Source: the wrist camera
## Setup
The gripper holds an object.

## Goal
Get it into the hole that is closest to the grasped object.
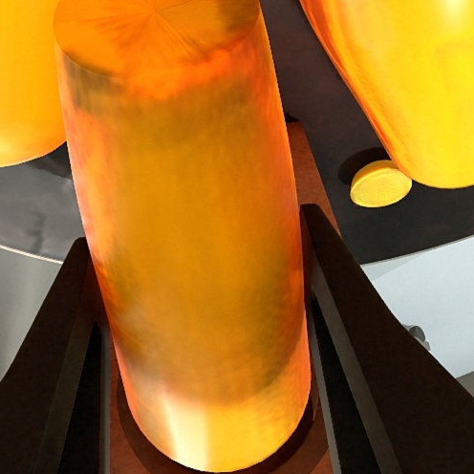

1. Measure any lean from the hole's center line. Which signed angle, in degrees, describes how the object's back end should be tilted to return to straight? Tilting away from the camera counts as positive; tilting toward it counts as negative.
-2°
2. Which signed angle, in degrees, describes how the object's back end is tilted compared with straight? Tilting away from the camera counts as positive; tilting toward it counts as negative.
+2°
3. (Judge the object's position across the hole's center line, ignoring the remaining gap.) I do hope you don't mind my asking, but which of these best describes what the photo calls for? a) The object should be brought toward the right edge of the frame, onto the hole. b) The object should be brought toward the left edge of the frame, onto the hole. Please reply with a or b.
a
